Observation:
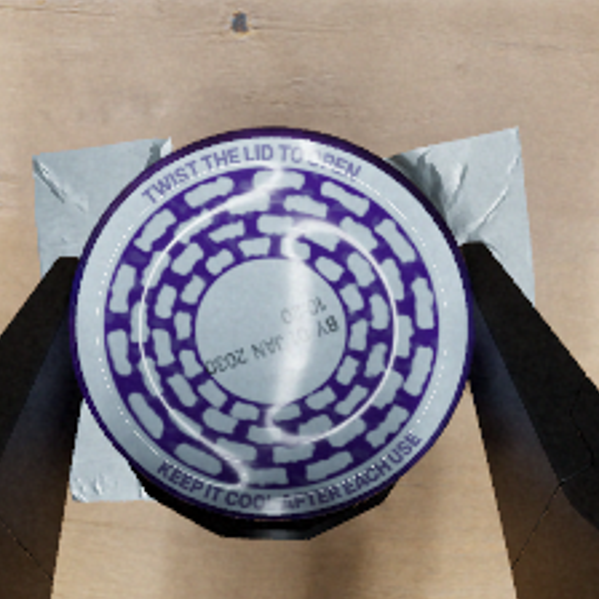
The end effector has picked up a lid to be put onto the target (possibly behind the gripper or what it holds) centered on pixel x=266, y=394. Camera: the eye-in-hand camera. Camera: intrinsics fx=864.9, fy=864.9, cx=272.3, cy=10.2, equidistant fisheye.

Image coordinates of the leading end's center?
[272, 323]
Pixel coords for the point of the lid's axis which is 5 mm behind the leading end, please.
[271, 328]
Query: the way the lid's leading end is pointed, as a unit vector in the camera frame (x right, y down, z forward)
[0.03, 0.19, 0.98]
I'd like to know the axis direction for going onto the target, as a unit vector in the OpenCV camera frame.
[0.04, 0.17, 0.98]
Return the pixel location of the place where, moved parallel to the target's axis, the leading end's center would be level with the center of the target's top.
[273, 316]
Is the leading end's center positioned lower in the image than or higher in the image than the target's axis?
higher
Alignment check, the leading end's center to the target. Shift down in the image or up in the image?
down
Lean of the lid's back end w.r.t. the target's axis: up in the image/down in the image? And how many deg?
1° up
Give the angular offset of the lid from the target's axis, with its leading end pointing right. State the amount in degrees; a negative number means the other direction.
0
